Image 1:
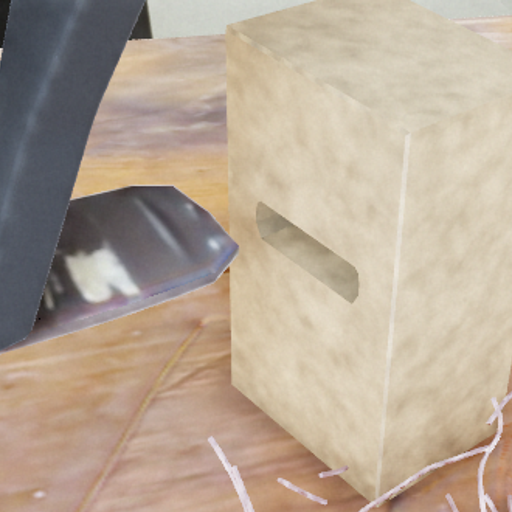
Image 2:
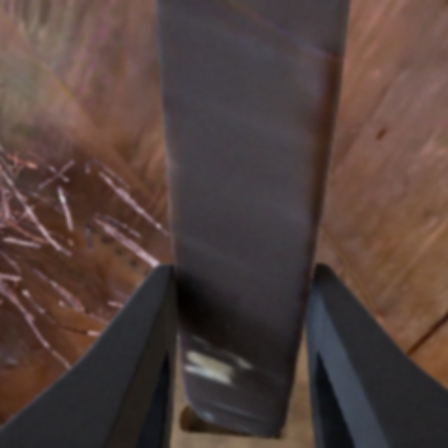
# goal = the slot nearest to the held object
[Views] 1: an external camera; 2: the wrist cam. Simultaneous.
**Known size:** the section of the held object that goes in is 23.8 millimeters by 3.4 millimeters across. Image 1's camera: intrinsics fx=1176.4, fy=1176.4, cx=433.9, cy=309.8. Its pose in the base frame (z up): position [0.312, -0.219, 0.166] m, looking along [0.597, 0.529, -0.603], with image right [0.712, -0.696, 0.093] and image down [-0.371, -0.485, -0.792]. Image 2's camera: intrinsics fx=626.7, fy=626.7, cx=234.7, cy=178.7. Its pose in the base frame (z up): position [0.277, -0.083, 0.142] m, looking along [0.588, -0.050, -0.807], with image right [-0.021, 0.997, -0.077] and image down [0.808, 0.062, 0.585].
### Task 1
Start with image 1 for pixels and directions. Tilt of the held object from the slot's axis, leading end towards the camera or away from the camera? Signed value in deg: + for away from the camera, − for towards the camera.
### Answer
4
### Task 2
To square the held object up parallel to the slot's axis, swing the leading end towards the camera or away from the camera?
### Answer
Towards
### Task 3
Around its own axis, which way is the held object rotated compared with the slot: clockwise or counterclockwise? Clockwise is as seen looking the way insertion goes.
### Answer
Clockwise
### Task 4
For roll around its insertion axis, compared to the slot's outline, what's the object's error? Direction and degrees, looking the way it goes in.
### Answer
Clockwise 13°
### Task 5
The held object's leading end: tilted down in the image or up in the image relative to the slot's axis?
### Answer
Down
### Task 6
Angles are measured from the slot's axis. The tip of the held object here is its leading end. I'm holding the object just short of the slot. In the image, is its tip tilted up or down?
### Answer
Down
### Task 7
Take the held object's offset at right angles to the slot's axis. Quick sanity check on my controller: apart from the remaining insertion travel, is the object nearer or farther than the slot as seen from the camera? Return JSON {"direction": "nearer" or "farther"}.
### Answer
{"direction": "nearer"}
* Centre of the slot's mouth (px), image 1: [305, 251]
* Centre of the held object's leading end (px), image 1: [216, 224]
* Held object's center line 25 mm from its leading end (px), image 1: [76, 264]
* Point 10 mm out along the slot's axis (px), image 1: [260, 271]
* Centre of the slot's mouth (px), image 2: [234, 421]
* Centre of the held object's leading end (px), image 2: [233, 424]
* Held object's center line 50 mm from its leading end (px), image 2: [236, 286]
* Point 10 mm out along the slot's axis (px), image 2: [235, 398]
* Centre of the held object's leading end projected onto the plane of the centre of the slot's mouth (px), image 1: [306, 188]
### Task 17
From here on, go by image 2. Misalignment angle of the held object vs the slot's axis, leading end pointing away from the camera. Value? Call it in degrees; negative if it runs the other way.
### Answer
6
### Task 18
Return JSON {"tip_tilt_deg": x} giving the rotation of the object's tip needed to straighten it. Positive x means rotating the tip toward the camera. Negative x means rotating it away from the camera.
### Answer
{"tip_tilt_deg": 6}
